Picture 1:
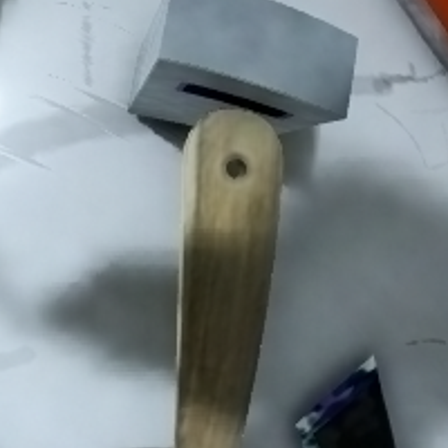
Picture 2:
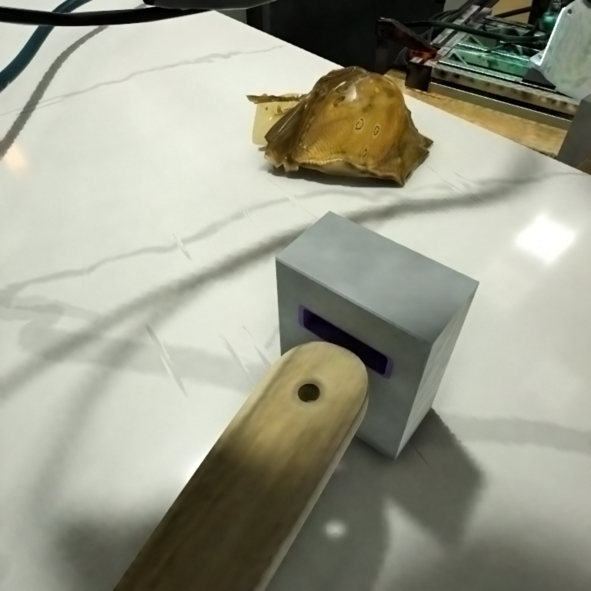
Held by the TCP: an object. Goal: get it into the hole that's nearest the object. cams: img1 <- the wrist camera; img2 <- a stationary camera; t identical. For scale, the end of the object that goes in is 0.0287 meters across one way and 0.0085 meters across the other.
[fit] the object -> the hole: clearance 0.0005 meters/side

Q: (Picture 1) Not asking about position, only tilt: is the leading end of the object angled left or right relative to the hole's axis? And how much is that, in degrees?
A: Left, 8°
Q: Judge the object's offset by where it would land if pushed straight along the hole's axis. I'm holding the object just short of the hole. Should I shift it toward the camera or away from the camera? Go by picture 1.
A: I should shift it toward the camera.
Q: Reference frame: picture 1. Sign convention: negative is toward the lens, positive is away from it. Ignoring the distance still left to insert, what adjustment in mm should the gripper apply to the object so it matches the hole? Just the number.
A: -2.5
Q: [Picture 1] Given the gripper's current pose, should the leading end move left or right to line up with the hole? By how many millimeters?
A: Left, 0.5 mm
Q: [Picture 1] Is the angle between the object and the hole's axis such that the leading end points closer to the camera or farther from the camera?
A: Closer
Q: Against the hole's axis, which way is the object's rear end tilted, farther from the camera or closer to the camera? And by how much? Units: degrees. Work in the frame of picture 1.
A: Farther, 3°
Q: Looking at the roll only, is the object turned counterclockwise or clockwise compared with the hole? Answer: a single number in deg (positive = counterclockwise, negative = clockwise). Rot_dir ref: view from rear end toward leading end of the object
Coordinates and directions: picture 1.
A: 5
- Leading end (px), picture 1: (235, 110)
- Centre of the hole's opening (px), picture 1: (235, 100)
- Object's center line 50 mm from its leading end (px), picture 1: (226, 271)
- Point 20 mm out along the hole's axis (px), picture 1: (223, 163)
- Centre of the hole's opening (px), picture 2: (342, 341)
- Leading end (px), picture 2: (340, 353)
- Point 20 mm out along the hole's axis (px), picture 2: (301, 387)
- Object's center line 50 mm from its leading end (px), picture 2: (245, 504)
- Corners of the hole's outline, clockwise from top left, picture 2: (303, 307), (388, 357), (384, 376), (303, 326)
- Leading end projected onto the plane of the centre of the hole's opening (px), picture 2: (345, 347)
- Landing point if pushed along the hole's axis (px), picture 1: (236, 103)
